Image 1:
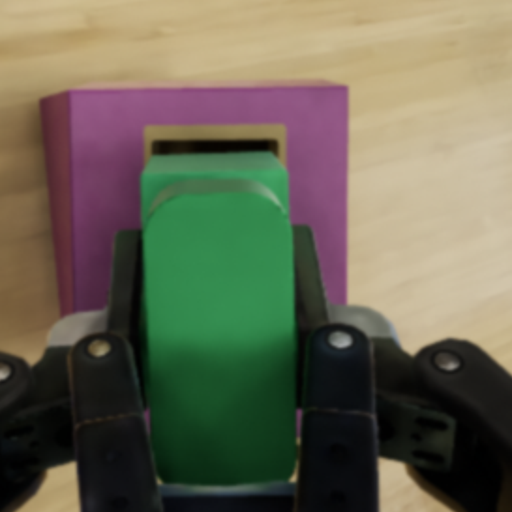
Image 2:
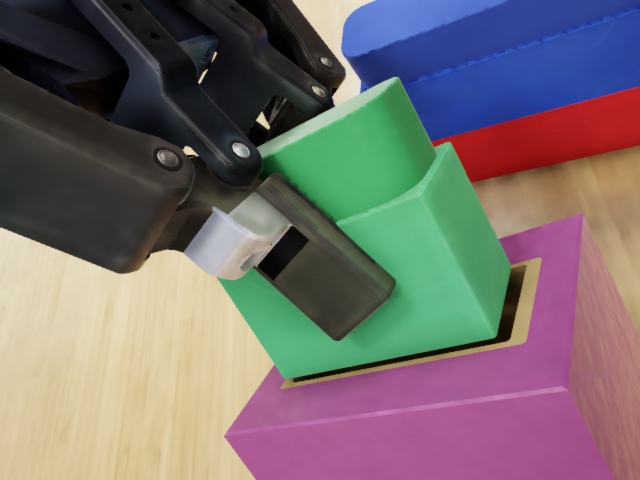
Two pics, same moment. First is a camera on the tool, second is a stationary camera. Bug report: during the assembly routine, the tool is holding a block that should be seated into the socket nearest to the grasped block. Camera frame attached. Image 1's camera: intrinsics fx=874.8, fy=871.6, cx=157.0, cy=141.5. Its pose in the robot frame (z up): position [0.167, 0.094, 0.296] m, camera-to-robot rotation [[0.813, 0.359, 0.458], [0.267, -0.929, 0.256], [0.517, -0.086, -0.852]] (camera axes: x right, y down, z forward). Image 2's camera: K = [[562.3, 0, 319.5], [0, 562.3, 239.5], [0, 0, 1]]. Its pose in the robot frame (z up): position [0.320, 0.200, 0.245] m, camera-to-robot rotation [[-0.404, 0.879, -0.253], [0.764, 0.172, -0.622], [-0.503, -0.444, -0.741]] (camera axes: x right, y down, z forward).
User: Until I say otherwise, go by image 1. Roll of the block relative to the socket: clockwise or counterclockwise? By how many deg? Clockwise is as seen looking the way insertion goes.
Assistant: counterclockwise, 1°
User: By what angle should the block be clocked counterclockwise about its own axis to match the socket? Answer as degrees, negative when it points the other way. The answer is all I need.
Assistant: -1
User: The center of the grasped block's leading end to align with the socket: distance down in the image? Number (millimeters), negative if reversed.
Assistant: -3
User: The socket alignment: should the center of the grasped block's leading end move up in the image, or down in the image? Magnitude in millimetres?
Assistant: up, 3 mm
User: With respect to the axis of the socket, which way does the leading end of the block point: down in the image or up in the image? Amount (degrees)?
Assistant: down, 1°
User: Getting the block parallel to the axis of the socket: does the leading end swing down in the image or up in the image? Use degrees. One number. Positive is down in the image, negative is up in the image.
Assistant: -1
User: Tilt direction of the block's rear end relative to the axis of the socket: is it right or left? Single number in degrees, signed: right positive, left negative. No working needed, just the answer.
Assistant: 0
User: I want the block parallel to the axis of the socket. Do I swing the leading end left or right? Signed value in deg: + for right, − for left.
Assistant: 0
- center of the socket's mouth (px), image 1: x=215, y=262
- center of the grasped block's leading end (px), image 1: x=215, y=275
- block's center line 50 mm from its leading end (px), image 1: x=219, y=335
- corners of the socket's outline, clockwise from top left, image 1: x=151, y=140, x=278, y=139, x=278, y=382, x=155, y=382
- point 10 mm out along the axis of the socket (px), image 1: x=216, y=272
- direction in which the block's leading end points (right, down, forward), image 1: [0.05, -0.09, 0.99]
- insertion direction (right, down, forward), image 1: [0.05, -0.11, 0.99]
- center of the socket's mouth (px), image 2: x=404, y=325
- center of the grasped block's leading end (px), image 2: x=394, y=324
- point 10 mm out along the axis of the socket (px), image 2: x=387, y=296
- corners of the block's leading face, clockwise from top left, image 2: x=324, y=315, x=512, y=265, x=496, y=338, x=283, y=380
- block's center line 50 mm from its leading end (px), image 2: x=302, y=166
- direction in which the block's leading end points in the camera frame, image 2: [0.49, 0.83, 0.27]
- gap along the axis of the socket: 1 mm
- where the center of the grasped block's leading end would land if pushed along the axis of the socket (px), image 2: x=395, y=327
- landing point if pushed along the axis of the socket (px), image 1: x=214, y=274
